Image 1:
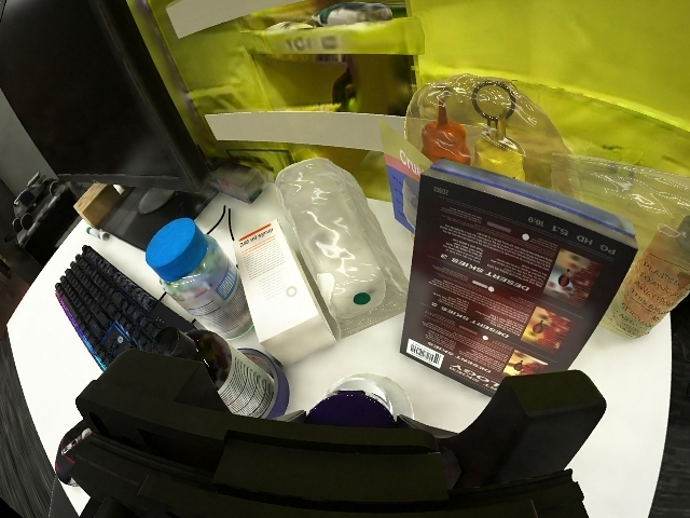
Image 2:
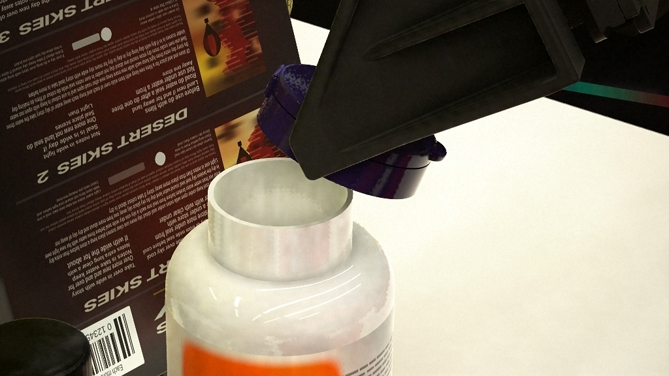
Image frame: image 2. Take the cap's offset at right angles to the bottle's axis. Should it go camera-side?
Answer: No.
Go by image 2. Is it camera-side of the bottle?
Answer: Yes.
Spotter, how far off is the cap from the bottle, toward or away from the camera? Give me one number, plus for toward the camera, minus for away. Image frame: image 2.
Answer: +2 mm
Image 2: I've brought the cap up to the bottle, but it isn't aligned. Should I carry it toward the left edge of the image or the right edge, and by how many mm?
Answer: The left edge, 15 mm
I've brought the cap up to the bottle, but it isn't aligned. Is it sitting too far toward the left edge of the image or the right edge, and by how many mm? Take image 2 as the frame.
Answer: The right edge, 15 mm
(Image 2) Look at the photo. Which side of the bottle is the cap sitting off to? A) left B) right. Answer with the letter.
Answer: B
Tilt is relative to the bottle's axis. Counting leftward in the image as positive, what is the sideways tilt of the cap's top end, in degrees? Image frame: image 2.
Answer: -24°
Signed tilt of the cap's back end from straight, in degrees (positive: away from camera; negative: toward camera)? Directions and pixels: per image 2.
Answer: +8°
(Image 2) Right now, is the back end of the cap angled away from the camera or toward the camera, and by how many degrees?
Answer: Away from the camera, 8 degrees
